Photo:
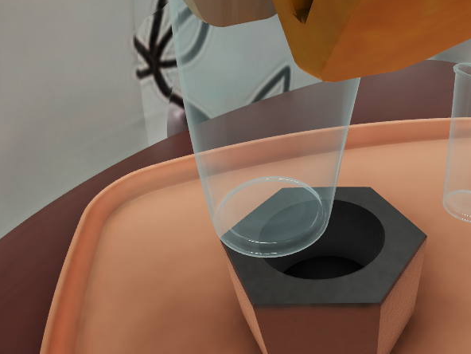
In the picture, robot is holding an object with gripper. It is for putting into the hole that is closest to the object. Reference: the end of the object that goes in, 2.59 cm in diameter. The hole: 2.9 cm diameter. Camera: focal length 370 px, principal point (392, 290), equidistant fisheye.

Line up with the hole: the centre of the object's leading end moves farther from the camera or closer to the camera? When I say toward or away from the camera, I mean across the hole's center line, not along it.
farther
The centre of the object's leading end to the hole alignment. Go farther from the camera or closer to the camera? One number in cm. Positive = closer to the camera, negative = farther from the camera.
-0.5
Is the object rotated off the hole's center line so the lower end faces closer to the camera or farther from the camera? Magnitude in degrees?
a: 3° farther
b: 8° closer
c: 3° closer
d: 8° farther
d
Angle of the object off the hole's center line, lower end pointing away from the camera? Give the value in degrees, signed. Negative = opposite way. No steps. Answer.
8
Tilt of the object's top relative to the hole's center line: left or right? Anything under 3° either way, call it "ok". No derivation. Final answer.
right
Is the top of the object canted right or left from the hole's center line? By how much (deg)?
5° right
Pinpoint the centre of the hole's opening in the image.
(321, 234)
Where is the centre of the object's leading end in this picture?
(271, 213)
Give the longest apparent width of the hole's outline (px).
127
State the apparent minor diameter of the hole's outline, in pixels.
80
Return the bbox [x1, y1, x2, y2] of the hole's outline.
[258, 199, 384, 279]
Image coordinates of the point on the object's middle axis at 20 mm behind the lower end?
(269, 123)
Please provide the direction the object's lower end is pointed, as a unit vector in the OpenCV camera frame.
[-0.20, 0.59, 0.78]
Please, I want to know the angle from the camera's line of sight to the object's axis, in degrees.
48
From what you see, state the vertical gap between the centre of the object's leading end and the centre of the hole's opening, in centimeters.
1.0
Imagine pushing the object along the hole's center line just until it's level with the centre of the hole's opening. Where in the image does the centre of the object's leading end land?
(277, 253)
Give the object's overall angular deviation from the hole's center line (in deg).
9
